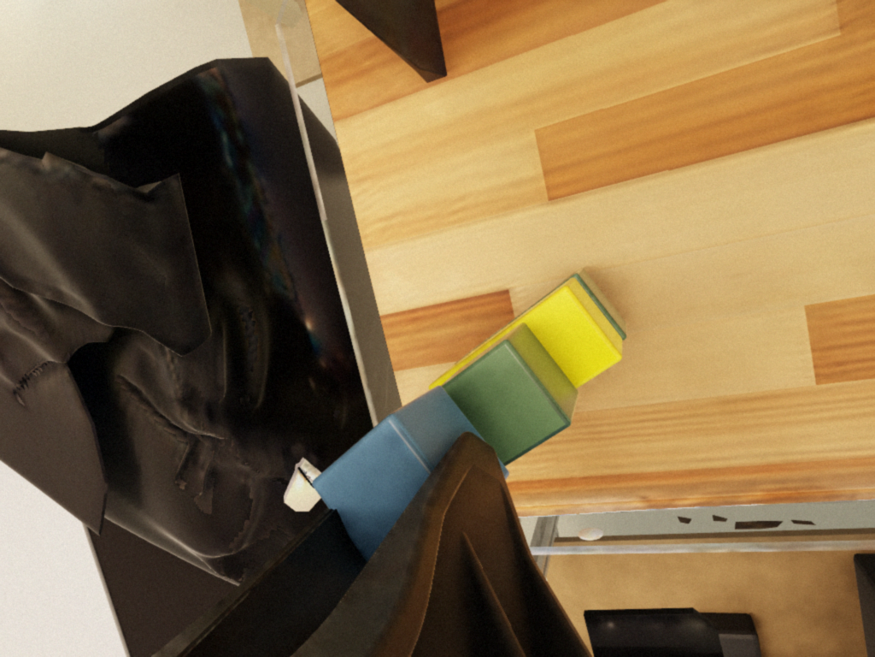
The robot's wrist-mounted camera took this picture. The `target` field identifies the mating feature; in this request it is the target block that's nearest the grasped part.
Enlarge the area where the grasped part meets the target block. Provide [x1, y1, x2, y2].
[310, 230, 670, 590]
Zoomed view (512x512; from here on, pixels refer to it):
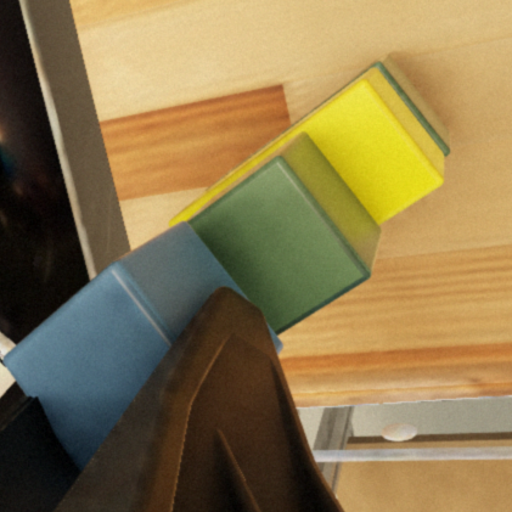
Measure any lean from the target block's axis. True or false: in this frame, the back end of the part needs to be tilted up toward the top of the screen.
False
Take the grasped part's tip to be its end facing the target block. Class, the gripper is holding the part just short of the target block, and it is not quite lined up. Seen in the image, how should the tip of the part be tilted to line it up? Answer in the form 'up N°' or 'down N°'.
up 3°
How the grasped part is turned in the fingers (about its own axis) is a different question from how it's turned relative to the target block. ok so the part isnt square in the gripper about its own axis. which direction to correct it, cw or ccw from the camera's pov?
cw
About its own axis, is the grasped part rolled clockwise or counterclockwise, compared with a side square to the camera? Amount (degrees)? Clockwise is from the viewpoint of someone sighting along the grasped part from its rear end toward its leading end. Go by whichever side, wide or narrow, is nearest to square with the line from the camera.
Clockwise, 4°
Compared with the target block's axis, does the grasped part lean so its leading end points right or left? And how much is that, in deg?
Right, 4°
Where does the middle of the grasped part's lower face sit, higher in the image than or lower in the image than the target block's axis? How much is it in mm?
Lower, 11 mm
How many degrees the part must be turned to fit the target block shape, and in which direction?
4° clockwise
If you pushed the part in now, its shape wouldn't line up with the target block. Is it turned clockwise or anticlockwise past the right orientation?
It's turned anticlockwise past it.
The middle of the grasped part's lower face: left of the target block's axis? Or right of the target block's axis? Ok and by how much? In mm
Left, 14 mm
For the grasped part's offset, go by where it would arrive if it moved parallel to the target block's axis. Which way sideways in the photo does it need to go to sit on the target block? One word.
right
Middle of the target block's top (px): (266, 256)
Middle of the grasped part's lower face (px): (181, 322)
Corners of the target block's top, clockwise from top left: (167, 236), (278, 154), (374, 278), (255, 352)
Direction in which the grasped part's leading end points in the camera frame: [0.38, -0.13, 0.91]
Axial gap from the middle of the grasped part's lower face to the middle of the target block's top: 12 mm
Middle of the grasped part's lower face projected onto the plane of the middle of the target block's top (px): (200, 298)
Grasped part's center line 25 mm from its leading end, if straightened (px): (129, 388)
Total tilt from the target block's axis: 5°
